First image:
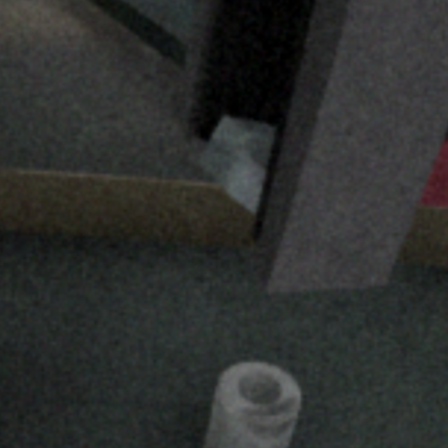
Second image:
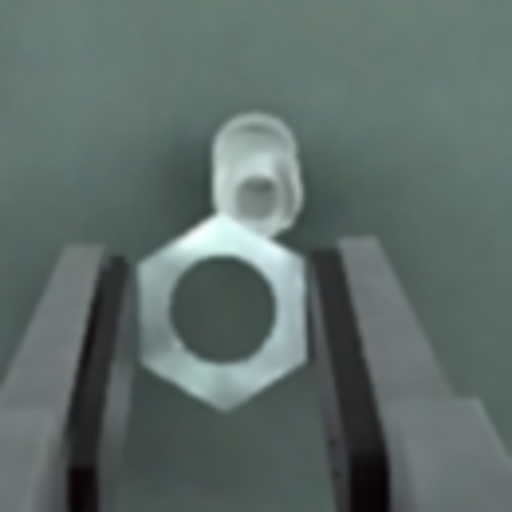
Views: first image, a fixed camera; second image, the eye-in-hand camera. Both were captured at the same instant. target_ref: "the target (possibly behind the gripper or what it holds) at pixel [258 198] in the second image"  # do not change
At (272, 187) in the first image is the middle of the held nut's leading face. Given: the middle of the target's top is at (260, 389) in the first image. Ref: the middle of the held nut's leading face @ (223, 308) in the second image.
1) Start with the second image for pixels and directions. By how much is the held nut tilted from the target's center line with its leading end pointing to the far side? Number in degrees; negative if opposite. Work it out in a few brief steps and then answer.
If it were straight, the held nut would be seen about 24° from end-on
It's seen about 5° from end-on
Its back end leans 24 - 5 = 19° to the near side, so its leading end points to the far side
Final answer: 19
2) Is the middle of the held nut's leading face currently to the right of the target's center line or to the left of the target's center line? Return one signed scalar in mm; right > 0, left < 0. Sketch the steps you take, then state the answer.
Leading end at (223, 308), target at (258, 198)
Gap along the axis ≈ 28.0 mm
Pushed straight on, it lands at (222, 213)
Its miss has a component of 36.3 px left
Scale that way ≈ 8.04 px/mm
Offset = 36.3 / 8.04 = 4.5 mm
Final answer: -4.5
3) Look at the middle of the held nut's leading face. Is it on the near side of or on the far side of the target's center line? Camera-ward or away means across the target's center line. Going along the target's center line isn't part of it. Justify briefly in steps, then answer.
The second image: leading end at (223, 308), target at (258, 198)
The first image: leading end at (272, 187), target at (260, 389)
Let g be the gap along the axis, d the offset away from the second image's camera, and s the offset to the right in the second image
s ≈ -4.5 mm
In the second image it looks 11.1 mm out along the axis: 0.34 g + 0.94 d + 0.03 s = 11.1
In the first image it looks 22.0 mm out along the axis: 0.71 g - 0.34 d - 0.62 s = 22.0
Solving: g = 27.9 mm, d = 1.8 mm
Final answer: far side
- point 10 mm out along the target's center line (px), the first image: (273, 331)
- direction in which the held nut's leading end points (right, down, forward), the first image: [-0.41, 0.70, 0.59]
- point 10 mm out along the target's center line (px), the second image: (260, 227)
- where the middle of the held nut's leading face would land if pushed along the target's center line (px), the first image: (236, 365)
